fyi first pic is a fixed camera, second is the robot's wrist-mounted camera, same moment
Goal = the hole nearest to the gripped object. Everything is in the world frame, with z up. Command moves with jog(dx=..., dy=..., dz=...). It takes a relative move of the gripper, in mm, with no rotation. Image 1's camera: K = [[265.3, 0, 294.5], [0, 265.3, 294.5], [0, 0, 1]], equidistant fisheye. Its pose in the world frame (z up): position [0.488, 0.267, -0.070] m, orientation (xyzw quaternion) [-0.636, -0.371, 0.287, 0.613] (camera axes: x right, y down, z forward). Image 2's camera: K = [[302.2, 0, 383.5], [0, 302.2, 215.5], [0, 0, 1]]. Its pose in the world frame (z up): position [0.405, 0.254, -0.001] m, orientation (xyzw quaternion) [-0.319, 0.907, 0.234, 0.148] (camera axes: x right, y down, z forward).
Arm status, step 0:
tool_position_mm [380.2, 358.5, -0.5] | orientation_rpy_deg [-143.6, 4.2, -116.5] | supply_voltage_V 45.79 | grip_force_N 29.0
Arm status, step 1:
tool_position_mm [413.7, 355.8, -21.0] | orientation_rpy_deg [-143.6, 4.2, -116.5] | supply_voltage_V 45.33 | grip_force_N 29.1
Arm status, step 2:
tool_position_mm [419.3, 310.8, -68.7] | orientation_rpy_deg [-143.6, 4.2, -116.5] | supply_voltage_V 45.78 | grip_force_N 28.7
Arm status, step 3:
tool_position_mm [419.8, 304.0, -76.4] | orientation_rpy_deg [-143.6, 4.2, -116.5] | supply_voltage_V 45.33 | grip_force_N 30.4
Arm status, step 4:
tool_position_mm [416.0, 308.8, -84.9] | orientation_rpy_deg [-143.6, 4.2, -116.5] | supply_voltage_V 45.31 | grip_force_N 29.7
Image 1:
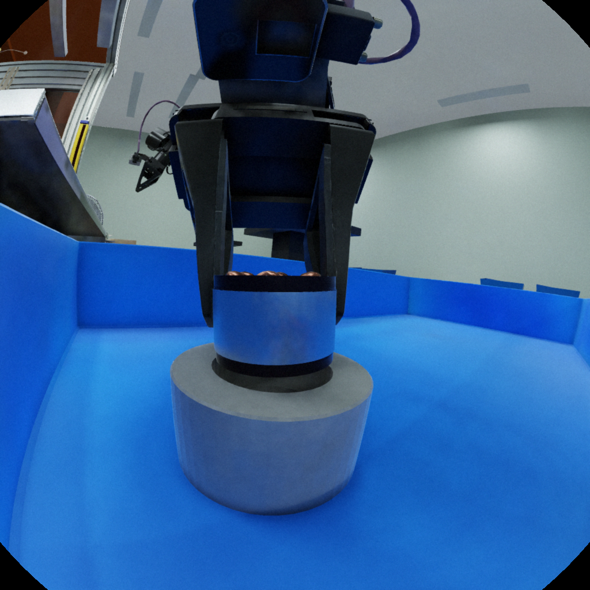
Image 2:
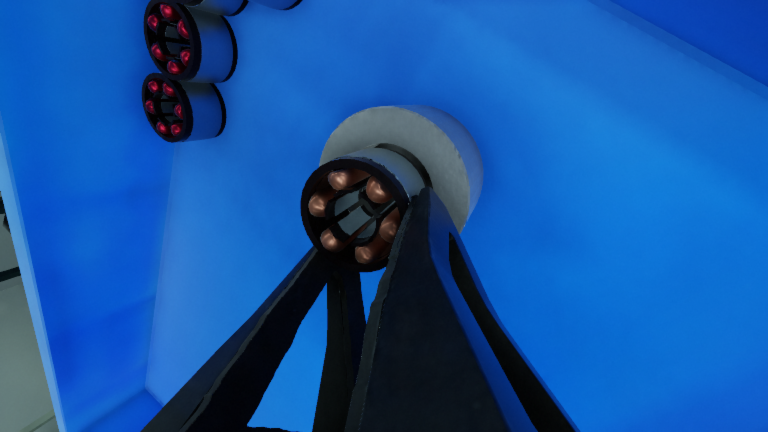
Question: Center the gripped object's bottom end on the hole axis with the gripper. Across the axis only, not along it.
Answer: jog(dx=-0.1, dy=-0.4, dz=0.0)
